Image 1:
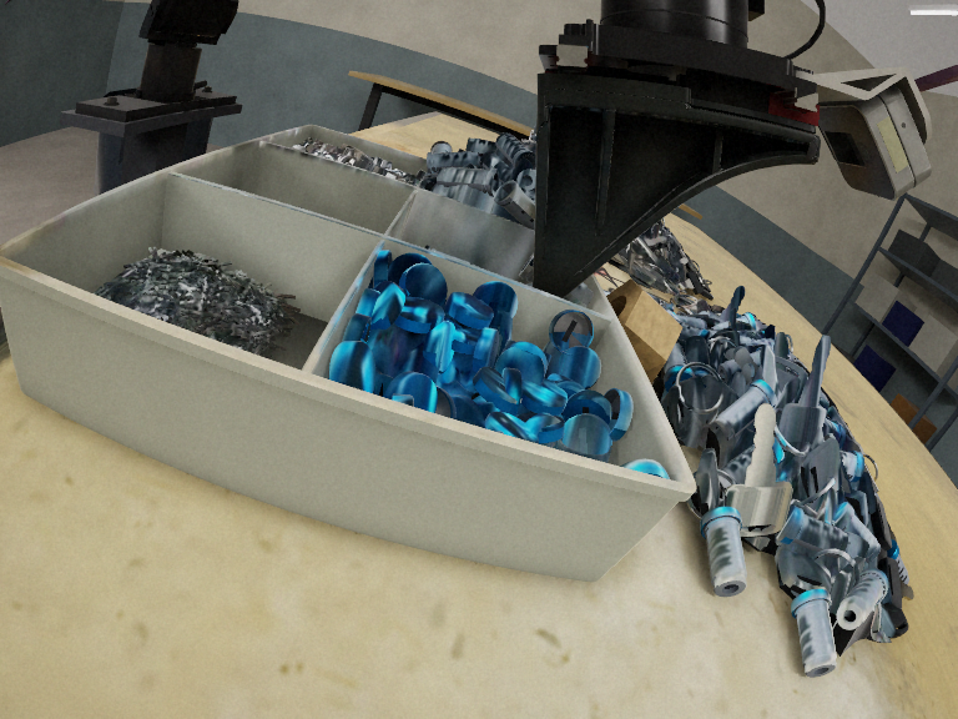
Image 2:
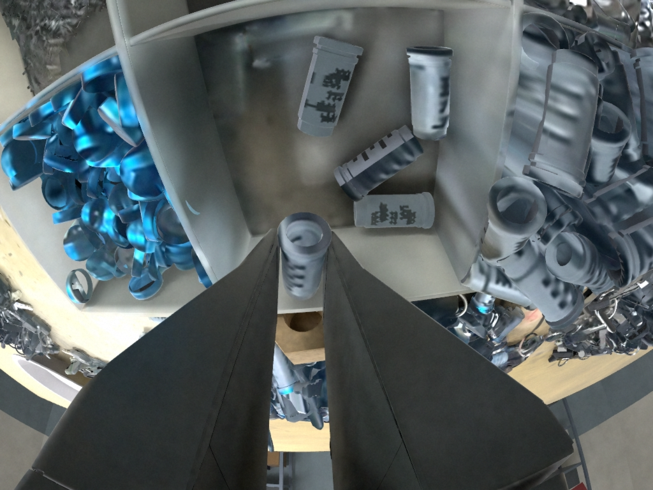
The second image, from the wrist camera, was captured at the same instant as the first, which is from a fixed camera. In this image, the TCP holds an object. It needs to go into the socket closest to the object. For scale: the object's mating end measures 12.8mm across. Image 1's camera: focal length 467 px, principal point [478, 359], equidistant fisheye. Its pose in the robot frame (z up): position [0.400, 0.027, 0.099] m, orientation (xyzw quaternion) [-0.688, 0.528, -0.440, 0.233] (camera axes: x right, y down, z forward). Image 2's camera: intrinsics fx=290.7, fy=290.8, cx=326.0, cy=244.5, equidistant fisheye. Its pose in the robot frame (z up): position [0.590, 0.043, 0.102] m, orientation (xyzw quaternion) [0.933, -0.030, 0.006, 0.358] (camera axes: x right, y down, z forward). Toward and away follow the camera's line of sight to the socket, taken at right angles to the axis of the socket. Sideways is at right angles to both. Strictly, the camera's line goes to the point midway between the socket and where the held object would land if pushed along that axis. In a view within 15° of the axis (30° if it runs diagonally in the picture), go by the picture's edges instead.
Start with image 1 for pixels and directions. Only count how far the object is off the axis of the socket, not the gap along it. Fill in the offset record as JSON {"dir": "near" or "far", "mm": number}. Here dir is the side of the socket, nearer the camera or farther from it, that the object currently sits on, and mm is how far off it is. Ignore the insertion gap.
{"dir": "far", "mm": 1.9}
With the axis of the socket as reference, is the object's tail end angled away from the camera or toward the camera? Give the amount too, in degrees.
away, 9°
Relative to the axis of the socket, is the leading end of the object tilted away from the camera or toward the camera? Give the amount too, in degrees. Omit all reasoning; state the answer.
toward, 9°
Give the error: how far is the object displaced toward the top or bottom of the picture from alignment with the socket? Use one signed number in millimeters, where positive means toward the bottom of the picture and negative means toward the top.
+5.6 mm
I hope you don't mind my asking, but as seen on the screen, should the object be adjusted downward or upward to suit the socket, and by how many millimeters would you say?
Upward, 5.6 mm
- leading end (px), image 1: [585, 303]
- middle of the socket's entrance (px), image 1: [613, 309]
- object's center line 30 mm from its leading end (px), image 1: [528, 261]
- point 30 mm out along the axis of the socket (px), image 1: [562, 266]
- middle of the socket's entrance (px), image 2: [302, 312]
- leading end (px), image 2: [301, 286]
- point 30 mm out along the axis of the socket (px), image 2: [292, 278]
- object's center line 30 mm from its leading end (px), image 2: [304, 231]
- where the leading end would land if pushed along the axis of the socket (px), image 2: [304, 298]
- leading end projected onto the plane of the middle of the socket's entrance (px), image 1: [604, 318]
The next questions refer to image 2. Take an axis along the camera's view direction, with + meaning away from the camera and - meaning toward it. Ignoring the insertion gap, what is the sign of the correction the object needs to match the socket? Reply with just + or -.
-
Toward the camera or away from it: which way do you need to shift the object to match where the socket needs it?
Toward
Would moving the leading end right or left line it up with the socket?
left
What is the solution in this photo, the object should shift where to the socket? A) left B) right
A
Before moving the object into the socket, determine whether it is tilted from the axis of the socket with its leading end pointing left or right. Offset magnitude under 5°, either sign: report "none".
left
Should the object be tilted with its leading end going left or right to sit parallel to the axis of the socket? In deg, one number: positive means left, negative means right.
-9
